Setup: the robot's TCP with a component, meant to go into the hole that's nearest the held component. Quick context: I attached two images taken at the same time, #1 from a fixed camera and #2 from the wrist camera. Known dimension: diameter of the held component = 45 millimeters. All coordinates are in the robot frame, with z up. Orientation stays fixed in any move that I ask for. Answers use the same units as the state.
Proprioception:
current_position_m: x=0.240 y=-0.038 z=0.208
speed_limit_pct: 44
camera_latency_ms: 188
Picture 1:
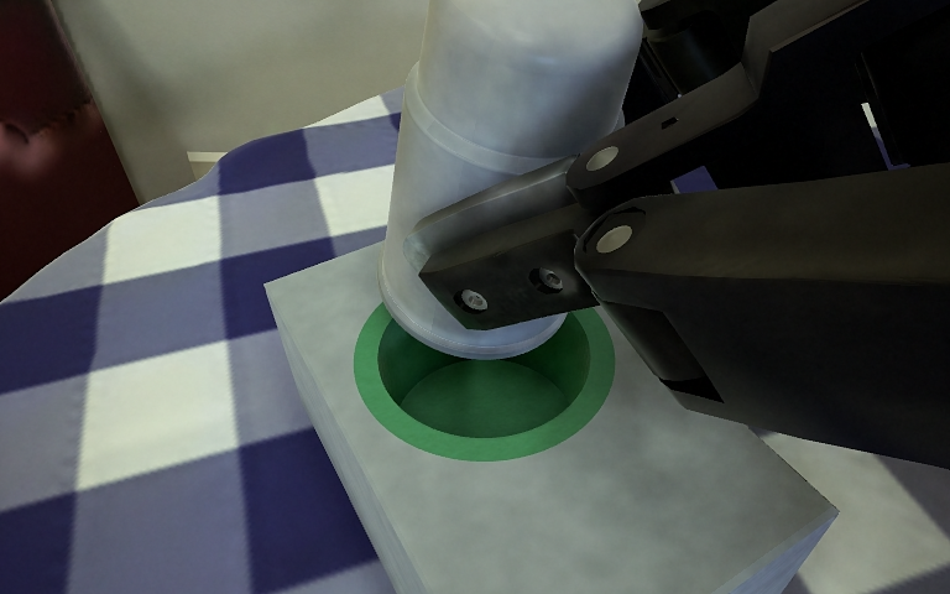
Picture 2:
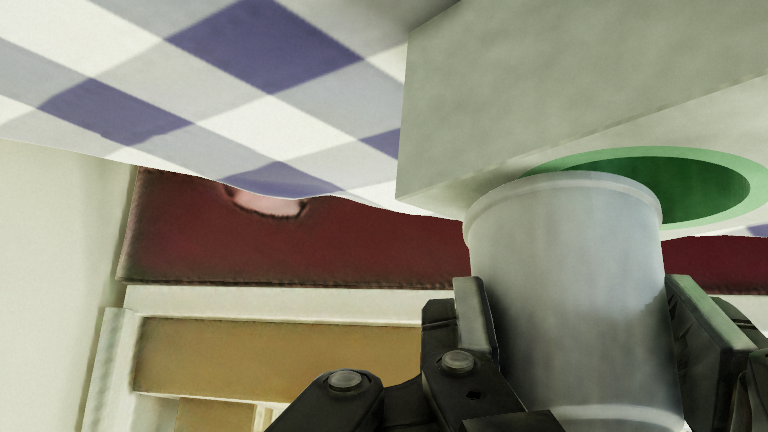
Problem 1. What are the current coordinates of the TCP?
x=0.240 y=-0.038 z=0.208

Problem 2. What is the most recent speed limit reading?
44%

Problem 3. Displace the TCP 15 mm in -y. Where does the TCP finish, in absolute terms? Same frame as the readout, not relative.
x=0.240 y=-0.053 z=0.208

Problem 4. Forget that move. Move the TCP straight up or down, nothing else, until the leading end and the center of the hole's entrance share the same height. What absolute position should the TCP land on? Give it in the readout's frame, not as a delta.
x=0.240 y=-0.038 z=0.203
